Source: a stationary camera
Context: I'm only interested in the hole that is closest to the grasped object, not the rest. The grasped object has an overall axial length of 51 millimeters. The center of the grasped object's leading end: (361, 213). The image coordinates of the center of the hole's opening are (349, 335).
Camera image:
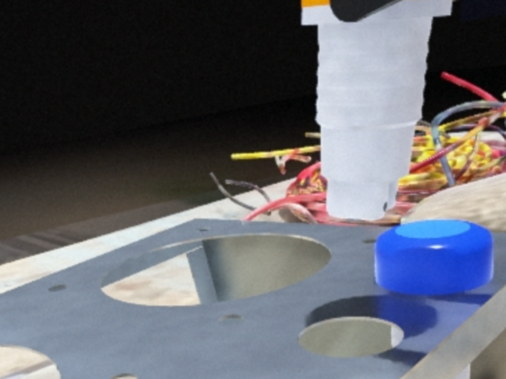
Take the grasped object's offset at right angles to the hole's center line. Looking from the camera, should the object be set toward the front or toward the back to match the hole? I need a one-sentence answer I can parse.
It should be set toward the front.

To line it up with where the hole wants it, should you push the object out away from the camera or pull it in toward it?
Pull in

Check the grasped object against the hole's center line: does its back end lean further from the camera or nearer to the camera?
nearer

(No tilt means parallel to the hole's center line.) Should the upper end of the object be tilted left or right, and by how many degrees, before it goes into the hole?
Left, 6 degrees

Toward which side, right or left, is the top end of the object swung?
right

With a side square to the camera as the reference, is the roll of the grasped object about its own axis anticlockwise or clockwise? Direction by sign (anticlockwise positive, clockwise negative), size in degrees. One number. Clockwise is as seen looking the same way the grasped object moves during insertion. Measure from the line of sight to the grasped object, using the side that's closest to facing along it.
-15
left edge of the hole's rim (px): (297, 338)
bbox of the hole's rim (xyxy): [297, 316, 403, 357]
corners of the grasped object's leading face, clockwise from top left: (324, 219), (345, 204), (396, 208), (379, 224)
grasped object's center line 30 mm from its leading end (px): (371, 63)
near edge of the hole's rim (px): (349, 357)
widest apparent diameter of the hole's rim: 106 px
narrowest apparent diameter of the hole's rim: 41 px
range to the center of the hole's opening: 14.4 cm
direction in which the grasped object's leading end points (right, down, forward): [0.06, 0.91, 0.41]
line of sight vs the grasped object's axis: 75°
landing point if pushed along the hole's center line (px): (366, 313)
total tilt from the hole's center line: 6°
